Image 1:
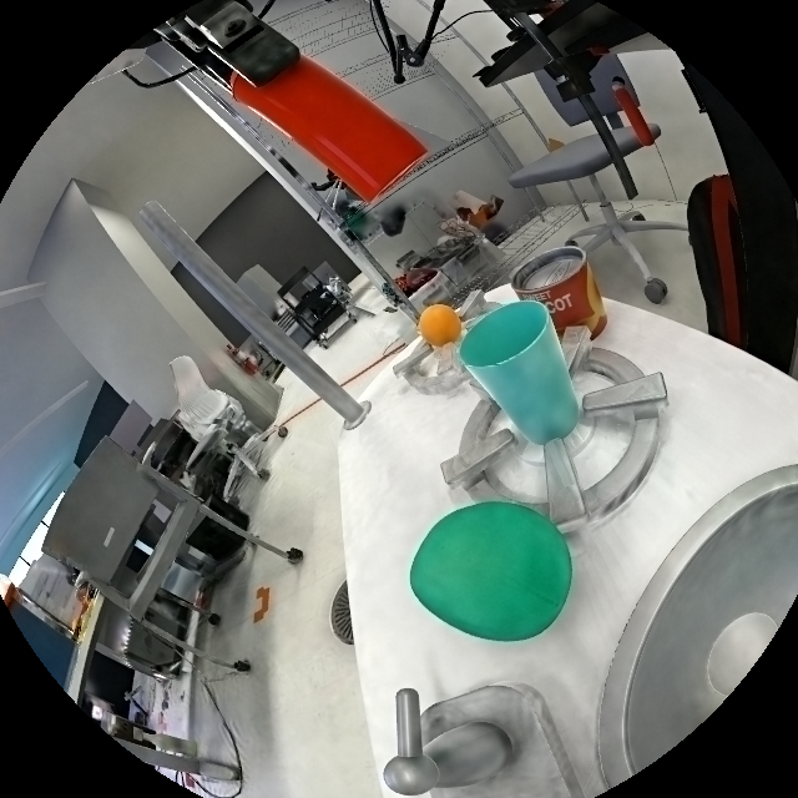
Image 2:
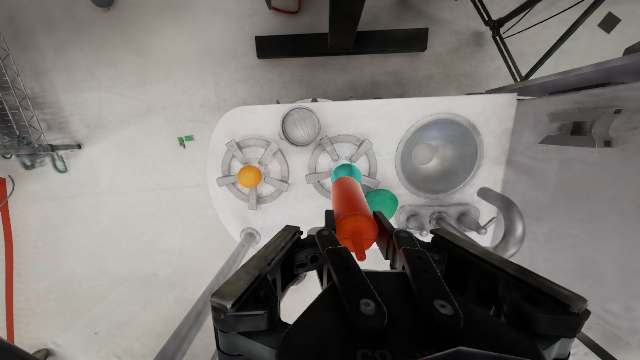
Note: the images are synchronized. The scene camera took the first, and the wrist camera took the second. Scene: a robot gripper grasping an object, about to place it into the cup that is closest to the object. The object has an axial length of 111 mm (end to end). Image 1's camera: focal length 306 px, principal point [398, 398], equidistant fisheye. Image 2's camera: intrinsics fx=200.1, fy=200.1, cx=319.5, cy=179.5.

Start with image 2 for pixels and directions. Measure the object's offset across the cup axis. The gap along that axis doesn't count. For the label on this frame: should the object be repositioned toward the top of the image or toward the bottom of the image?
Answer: Bottom

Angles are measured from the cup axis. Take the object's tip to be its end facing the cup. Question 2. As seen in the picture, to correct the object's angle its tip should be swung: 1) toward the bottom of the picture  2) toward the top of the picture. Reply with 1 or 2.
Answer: 1

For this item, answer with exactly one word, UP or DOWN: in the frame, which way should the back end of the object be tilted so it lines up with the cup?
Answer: UP

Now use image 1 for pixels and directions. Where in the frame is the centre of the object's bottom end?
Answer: [399, 177]

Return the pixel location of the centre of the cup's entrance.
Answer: [501, 331]

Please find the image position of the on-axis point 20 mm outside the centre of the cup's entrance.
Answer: [480, 297]

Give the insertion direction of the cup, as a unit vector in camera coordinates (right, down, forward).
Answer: [0.61, 0.64, 0.46]

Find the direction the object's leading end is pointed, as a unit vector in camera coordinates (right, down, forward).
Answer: [0.69, 0.58, 0.43]

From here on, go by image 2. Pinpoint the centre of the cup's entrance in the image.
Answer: [346, 178]

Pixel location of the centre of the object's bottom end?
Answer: [345, 189]

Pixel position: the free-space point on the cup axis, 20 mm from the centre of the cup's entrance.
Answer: [347, 181]

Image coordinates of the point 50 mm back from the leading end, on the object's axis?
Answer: [350, 210]

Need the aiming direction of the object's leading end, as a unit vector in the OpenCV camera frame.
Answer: [0.03, -0.34, 0.94]

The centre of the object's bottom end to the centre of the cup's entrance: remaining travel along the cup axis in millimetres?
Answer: 82.1 mm

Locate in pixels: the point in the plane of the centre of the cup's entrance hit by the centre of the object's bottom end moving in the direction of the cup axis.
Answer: [340, 174]

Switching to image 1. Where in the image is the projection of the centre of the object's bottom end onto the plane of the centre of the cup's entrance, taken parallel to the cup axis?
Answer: [501, 319]
